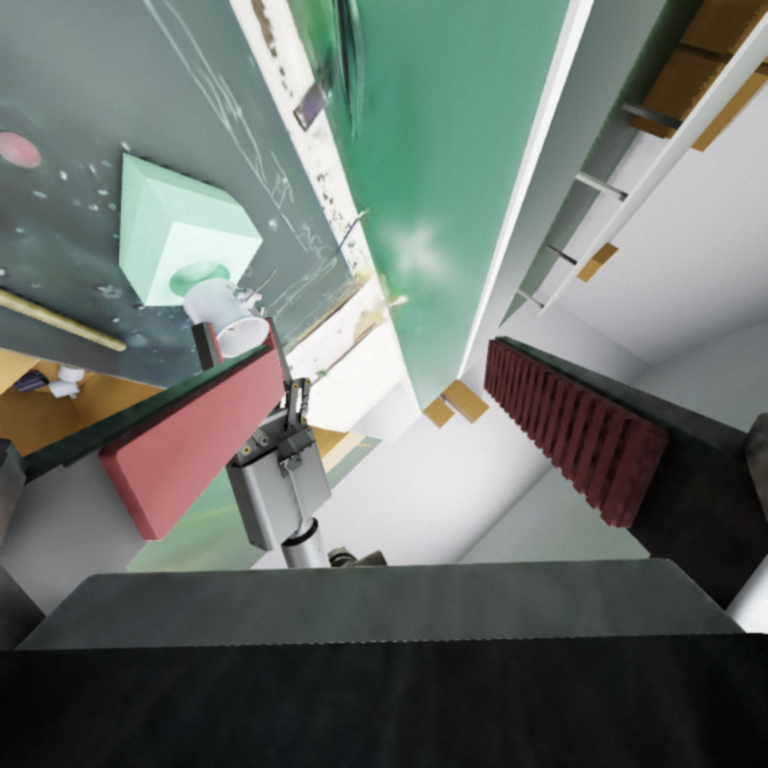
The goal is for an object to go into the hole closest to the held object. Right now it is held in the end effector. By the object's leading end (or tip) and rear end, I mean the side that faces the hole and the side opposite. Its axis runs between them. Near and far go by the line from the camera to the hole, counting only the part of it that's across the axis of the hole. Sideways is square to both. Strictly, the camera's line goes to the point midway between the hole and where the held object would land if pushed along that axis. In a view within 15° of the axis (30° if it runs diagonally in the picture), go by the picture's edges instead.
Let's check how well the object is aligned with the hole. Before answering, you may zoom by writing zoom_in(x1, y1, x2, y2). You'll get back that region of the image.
zoom_in(130, 230, 280, 380)
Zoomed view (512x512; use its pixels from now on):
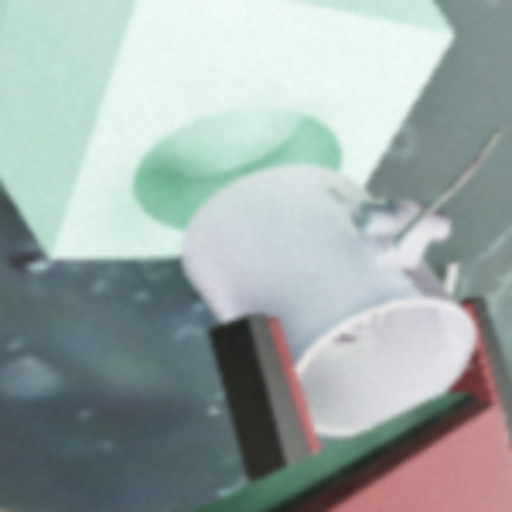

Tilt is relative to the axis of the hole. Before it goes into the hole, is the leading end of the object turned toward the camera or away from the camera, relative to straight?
away

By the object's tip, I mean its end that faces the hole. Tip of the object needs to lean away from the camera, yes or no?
No

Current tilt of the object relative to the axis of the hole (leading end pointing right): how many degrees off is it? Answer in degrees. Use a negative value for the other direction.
-5.0

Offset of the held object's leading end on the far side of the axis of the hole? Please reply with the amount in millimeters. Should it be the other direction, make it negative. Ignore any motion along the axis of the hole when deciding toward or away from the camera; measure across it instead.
0.3

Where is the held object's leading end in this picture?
[285, 239]

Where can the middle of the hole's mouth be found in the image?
[244, 174]

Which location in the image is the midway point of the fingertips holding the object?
[356, 308]

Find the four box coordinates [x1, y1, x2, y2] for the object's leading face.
[181, 163, 375, 307]

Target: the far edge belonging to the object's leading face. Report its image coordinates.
[319, 292]

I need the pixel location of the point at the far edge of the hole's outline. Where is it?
[275, 223]

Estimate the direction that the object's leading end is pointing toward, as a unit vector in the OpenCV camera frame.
[-0.65, -0.75, 0.14]

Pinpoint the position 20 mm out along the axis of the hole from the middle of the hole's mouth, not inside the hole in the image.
[279, 229]
